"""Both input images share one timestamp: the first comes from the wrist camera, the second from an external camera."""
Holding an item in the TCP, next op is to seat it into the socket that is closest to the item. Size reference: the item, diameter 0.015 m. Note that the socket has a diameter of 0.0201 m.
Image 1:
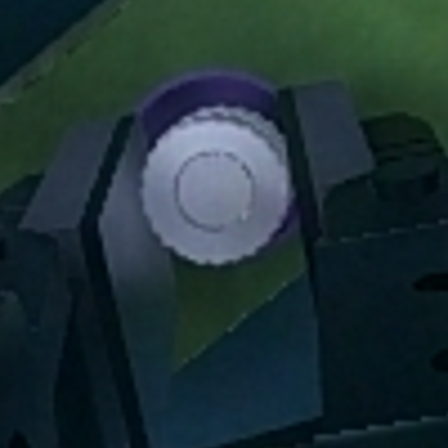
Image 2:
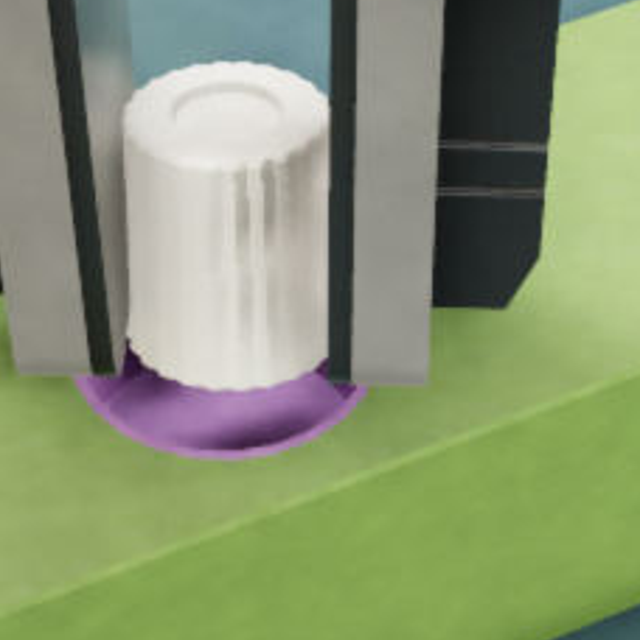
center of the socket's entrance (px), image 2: (224, 345)
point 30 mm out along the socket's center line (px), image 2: (216, 16)
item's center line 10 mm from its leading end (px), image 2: (230, 210)
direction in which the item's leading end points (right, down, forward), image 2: [0.00, 0.79, 0.61]

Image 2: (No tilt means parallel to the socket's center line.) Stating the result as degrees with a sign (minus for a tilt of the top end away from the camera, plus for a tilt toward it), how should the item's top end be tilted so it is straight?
+11°
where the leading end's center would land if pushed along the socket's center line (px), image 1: (225, 170)
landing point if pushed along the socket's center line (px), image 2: (235, 350)
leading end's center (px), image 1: (225, 175)
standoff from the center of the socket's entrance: 1.8 mm
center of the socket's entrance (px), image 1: (217, 168)
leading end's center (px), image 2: (234, 332)
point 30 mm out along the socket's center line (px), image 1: (216, 259)
